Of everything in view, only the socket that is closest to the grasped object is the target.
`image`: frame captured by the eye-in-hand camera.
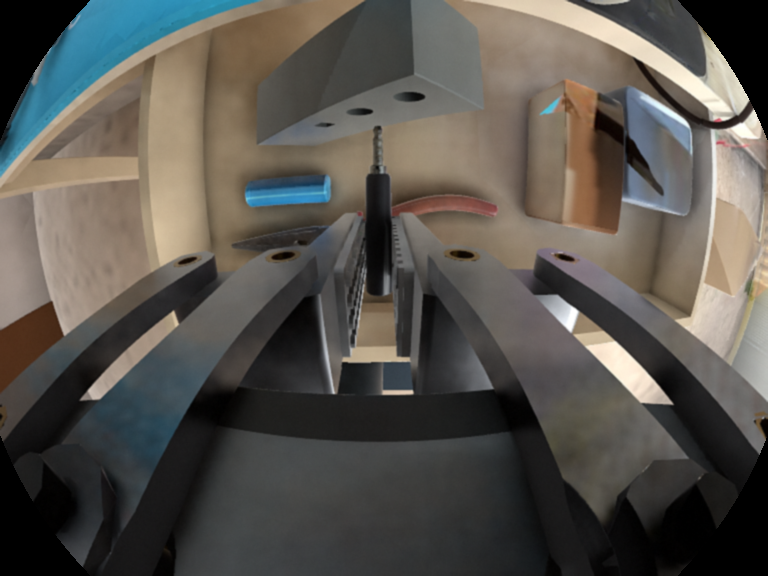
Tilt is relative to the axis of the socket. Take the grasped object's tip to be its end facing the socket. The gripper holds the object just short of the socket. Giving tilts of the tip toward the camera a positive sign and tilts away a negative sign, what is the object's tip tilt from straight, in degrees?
+4°

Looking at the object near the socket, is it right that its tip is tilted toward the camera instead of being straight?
Yes

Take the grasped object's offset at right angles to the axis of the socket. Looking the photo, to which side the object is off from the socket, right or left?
Right

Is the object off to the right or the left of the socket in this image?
The right
